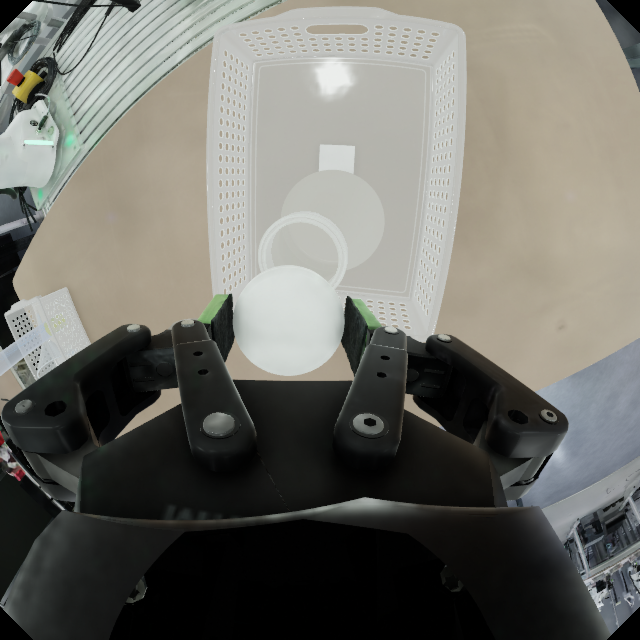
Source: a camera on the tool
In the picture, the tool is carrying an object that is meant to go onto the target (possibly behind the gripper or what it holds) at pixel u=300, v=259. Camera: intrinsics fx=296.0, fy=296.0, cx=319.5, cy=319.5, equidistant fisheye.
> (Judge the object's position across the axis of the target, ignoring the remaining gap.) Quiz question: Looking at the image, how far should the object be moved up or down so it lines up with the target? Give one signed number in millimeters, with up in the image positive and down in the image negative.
+27 mm
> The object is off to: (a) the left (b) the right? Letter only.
a
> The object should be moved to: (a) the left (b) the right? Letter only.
b
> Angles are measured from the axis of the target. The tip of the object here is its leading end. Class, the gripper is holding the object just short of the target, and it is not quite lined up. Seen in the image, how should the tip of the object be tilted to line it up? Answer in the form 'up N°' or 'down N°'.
up 11°
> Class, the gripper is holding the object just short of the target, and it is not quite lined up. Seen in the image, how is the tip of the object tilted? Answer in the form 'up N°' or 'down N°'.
down 11°
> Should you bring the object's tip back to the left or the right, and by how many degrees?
The right, 14°
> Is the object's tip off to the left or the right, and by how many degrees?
The left, 14°
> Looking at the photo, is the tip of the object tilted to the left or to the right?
To the left.
